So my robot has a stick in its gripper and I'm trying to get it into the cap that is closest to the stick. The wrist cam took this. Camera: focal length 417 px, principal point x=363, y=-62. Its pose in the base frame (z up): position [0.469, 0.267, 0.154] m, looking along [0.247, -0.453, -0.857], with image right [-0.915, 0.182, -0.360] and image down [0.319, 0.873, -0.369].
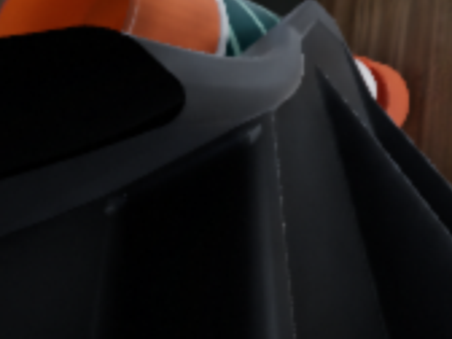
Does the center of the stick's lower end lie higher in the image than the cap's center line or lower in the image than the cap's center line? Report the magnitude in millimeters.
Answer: Higher, 1 mm
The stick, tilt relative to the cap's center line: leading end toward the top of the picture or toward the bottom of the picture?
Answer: Down
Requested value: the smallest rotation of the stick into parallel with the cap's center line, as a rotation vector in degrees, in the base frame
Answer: [-2, 2, 0]
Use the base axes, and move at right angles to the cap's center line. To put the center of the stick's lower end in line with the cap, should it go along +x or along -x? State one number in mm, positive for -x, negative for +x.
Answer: +2
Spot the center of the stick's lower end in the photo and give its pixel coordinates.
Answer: x=342, y=94
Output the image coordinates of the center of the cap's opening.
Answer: x=351, y=97
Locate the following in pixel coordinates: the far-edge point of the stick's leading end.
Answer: x=310, y=90
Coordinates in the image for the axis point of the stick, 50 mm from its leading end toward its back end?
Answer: x=258, y=72
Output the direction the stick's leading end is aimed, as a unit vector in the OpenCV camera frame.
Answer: [0.34, 0.41, 0.84]
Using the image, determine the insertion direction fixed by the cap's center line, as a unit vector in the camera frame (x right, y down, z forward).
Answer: [0.36, 0.37, 0.86]
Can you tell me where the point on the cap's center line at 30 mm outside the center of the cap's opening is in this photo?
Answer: x=308, y=93
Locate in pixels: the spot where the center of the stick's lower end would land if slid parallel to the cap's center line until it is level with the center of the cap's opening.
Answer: x=344, y=94
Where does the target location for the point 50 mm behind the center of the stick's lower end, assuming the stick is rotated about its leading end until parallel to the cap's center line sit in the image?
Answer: x=252, y=83
